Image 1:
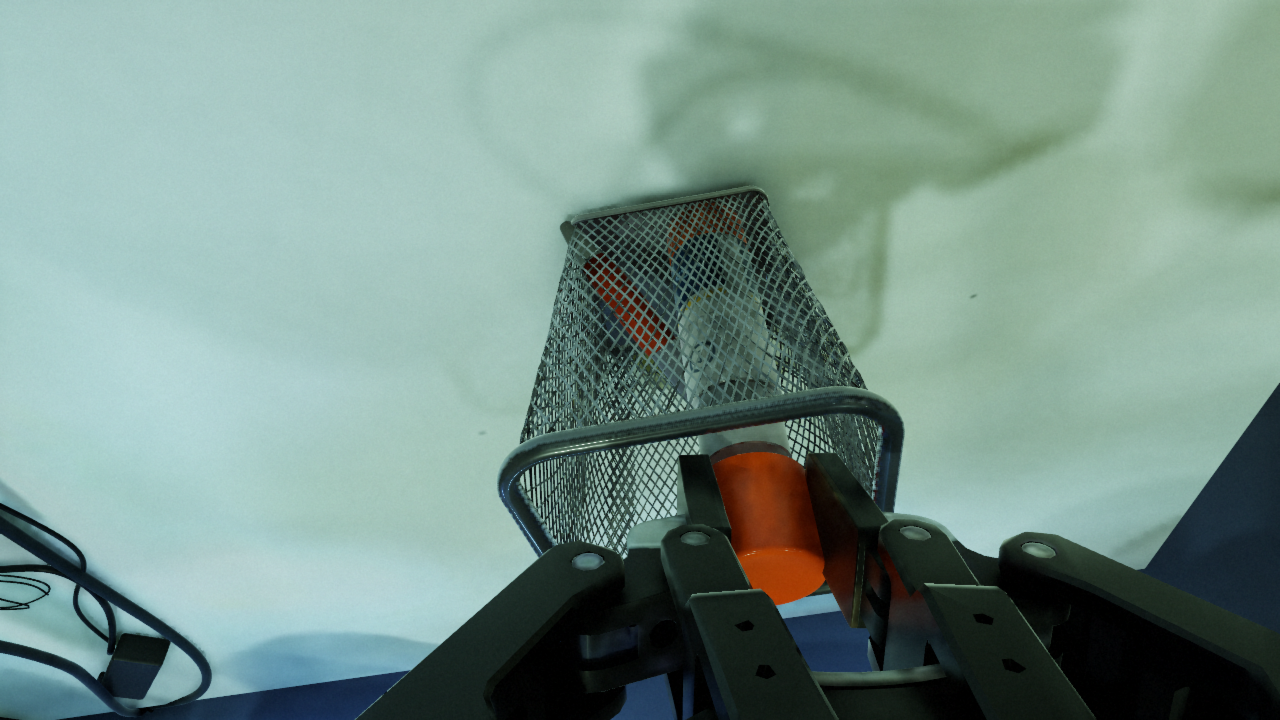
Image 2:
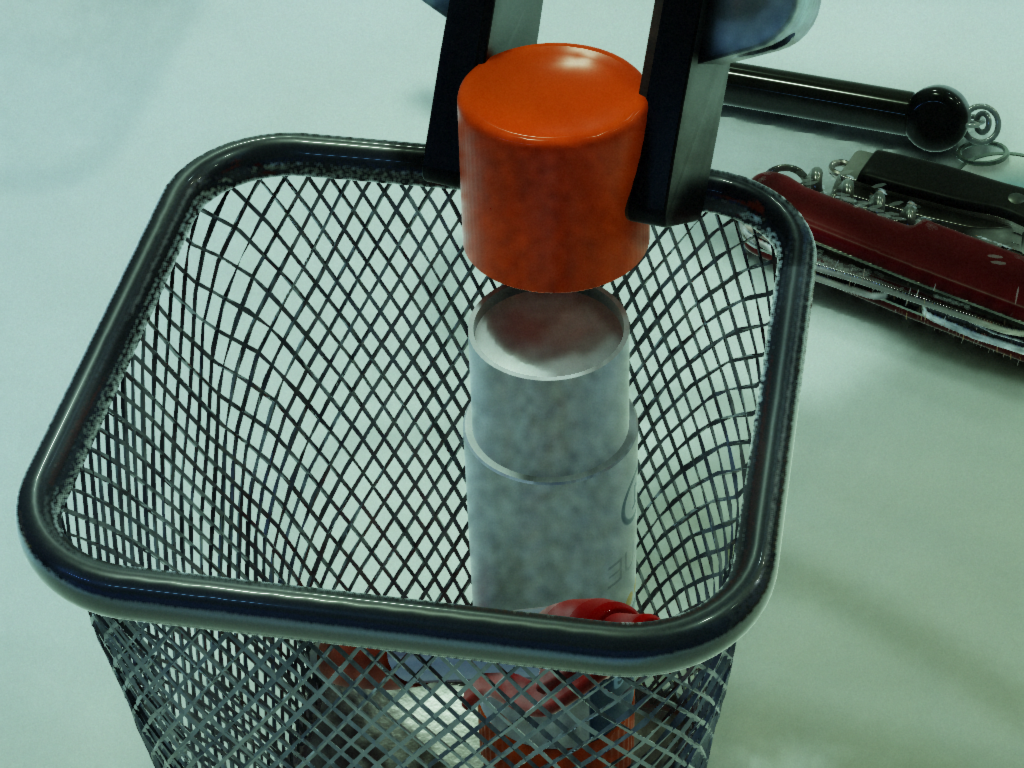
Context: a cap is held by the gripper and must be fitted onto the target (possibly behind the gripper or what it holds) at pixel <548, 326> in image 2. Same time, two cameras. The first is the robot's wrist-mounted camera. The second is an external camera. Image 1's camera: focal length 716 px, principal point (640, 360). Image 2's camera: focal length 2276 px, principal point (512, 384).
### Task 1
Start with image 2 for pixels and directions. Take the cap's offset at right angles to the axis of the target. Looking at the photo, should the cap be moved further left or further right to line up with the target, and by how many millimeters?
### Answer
Further left, 1.2 mm

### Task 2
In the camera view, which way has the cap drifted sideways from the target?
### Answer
To the right

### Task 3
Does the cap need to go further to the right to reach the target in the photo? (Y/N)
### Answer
N

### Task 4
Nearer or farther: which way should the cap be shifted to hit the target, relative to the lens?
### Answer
Nearer

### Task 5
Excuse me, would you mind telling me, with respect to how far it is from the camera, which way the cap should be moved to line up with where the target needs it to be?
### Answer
Nearer the camera

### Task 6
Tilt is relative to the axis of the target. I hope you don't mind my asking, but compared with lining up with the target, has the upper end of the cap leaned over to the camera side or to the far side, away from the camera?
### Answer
Far side

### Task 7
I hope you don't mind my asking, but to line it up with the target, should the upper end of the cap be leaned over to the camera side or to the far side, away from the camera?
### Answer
Camera side
